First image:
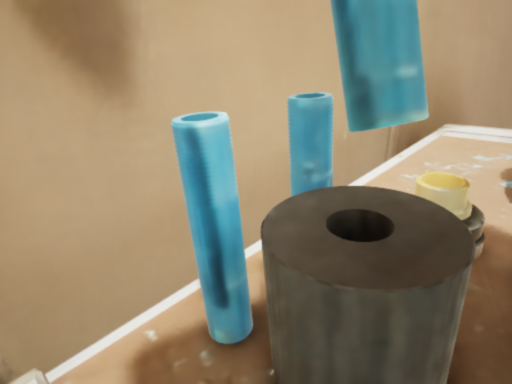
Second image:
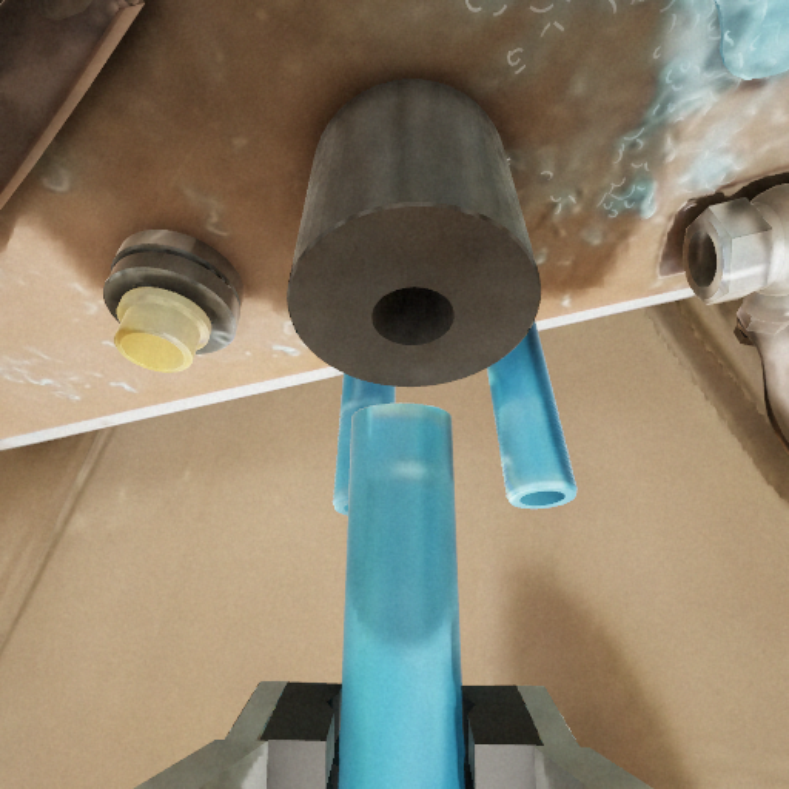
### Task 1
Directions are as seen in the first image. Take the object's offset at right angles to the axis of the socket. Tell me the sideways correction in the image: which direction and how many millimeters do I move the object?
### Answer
Left, 6.4 mm

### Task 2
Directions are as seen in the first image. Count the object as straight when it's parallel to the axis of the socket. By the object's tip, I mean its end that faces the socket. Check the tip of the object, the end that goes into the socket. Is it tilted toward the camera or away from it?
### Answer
Toward the camera

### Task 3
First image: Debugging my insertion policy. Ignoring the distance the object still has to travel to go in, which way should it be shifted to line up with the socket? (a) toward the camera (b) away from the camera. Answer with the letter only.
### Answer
b

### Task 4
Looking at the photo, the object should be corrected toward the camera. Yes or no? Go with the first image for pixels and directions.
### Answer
No

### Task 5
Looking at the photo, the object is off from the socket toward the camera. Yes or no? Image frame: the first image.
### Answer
Yes

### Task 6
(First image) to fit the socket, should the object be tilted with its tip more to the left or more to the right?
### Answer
left

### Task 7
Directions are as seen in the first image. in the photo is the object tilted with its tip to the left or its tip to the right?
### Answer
right
